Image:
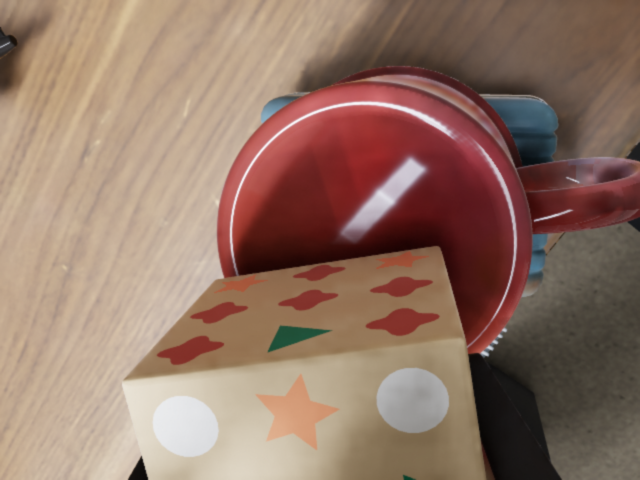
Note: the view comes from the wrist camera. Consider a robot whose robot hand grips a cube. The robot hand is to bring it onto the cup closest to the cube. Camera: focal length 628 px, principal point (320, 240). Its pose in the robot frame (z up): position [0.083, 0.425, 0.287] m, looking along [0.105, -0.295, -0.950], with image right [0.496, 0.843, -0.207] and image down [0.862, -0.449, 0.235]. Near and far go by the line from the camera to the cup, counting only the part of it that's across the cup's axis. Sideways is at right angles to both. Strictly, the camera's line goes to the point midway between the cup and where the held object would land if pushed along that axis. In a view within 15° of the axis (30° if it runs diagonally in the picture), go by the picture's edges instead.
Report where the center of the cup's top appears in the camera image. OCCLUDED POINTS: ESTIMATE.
(365, 246)
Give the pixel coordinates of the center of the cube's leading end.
(344, 367)
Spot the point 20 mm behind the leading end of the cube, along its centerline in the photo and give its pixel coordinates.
(337, 406)
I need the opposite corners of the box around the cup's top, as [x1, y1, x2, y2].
[215, 82, 532, 390]
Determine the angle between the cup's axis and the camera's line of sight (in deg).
16
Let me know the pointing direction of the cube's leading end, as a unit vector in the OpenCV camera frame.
[0.12, -0.24, 0.96]
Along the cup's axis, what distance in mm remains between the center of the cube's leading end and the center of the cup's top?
7.4 mm
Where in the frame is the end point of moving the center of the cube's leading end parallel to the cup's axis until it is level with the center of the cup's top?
(349, 355)
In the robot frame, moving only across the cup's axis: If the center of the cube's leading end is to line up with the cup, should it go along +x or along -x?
-x
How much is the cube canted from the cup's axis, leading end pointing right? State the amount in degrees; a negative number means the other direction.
-5
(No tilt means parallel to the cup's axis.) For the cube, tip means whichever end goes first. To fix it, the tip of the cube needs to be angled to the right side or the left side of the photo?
It needs to be angled to the right side.
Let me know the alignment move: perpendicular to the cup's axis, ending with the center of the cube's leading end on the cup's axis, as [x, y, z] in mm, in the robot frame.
[-24.0, 18.6, 0.0]
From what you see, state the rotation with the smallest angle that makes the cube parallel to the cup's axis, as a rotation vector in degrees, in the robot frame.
[5, -3, 0]
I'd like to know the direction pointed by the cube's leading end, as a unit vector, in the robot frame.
[-0.05, -0.08, -1.00]
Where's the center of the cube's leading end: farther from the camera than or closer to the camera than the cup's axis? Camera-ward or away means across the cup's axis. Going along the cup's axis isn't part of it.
farther
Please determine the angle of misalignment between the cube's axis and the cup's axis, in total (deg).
5
